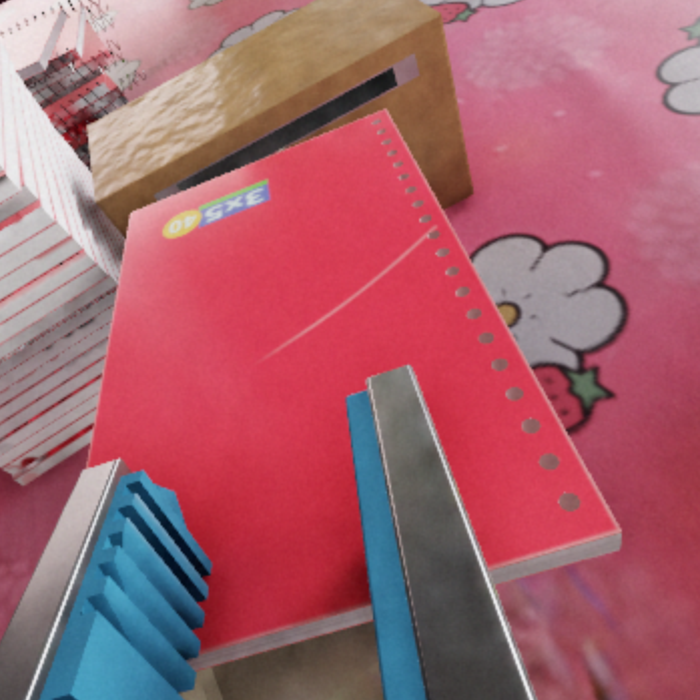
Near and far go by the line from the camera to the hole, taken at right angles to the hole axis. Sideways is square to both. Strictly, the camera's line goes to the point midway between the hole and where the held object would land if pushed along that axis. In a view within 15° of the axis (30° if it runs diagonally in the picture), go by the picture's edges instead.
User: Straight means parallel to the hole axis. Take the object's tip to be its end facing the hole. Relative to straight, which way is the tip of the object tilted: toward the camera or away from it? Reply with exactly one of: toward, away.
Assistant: away
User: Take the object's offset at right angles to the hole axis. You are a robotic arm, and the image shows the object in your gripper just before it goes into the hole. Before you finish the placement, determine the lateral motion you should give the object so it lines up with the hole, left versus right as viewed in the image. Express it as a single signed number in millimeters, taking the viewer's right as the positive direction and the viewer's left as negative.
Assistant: +13.4 mm
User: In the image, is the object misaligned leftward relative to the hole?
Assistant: Yes
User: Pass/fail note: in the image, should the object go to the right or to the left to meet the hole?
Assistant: To the right
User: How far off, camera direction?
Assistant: 9.9 mm too close to the camera.
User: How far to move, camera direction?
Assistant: 9.9 mm away from the camera.
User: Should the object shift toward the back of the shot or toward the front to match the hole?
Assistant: Toward the back
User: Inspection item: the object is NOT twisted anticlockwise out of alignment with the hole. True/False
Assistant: True
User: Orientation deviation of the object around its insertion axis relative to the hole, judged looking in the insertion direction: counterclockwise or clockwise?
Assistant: clockwise
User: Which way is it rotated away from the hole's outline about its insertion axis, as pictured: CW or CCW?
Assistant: CW
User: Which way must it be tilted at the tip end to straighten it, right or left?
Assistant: left
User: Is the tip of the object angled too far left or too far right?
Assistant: Too far right
